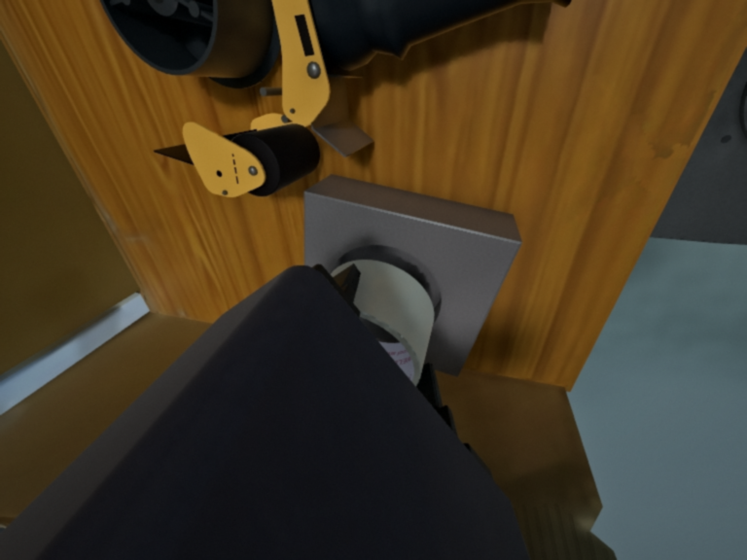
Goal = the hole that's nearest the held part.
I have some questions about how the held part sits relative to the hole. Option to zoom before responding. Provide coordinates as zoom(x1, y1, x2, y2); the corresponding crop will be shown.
zoom(260, 160, 470, 370)
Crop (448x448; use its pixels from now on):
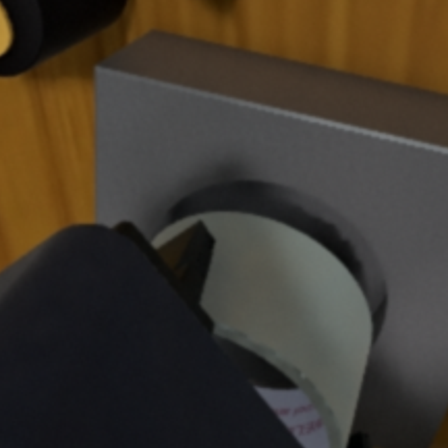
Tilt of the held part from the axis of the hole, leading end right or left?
right
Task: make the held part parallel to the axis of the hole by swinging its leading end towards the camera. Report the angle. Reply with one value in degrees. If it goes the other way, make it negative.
-5
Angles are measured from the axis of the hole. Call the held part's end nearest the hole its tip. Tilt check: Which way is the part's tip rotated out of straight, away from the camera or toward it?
The tip is rotated 5° toward the camera.
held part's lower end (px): (250, 312)
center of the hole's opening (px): (261, 292)
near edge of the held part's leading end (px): (287, 224)
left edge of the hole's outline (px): (149, 244)
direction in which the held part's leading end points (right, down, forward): [0.32, -0.59, 0.74]
